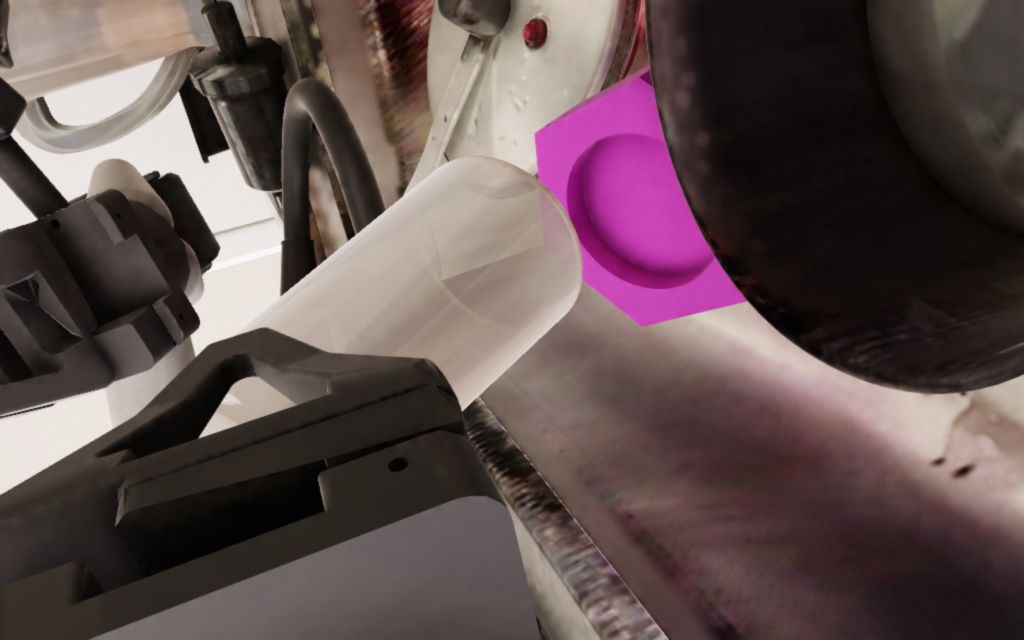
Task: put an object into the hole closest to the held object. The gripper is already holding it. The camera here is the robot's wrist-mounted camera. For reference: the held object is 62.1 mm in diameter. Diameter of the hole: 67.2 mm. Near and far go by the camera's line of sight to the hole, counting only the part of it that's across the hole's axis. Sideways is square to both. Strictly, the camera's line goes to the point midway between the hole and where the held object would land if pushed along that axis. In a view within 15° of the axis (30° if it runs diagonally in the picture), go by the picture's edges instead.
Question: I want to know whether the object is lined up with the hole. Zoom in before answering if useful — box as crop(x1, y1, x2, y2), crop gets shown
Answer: crop(330, 0, 880, 550)
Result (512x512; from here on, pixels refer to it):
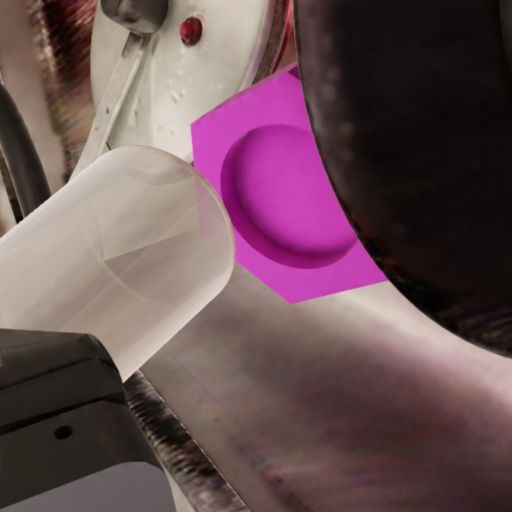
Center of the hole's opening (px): (288,200)
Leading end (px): (155,230)
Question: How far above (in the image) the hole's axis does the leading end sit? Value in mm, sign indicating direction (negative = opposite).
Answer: 25.0
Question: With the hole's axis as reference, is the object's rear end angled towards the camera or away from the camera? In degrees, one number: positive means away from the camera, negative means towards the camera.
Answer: -5
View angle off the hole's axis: 38°
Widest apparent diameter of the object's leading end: 180 px
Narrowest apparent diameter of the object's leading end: 134 px
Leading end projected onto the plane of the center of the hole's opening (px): (261,144)
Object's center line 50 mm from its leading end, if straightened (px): (61,305)
